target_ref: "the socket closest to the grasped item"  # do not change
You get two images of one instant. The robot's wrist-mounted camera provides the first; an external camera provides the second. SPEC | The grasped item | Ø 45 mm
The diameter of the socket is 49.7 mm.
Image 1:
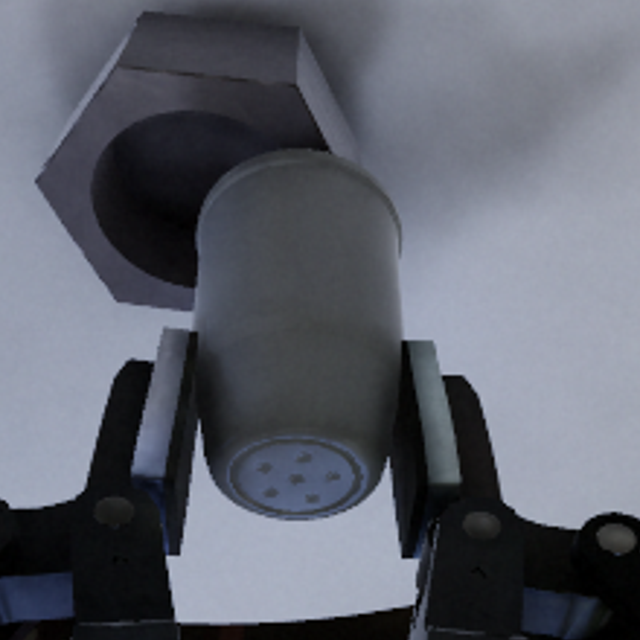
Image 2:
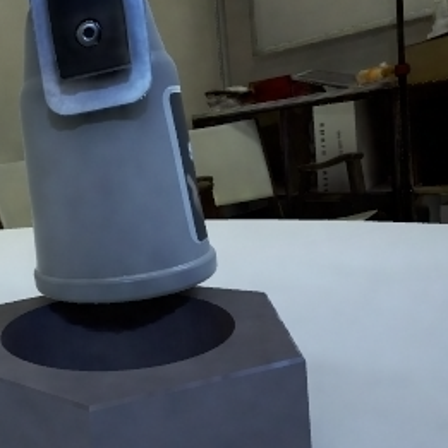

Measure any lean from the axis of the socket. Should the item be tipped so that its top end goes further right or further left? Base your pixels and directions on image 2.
right
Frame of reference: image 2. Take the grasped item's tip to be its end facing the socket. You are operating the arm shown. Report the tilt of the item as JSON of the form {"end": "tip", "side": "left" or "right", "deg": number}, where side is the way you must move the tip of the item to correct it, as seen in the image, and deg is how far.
{"end": "tip", "side": "left", "deg": 2}
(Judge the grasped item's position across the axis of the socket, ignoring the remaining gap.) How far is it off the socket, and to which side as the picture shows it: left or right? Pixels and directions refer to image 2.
4 mm to the right
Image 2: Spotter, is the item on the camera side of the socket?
No
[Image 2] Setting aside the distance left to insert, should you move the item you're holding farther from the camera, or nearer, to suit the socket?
Nearer
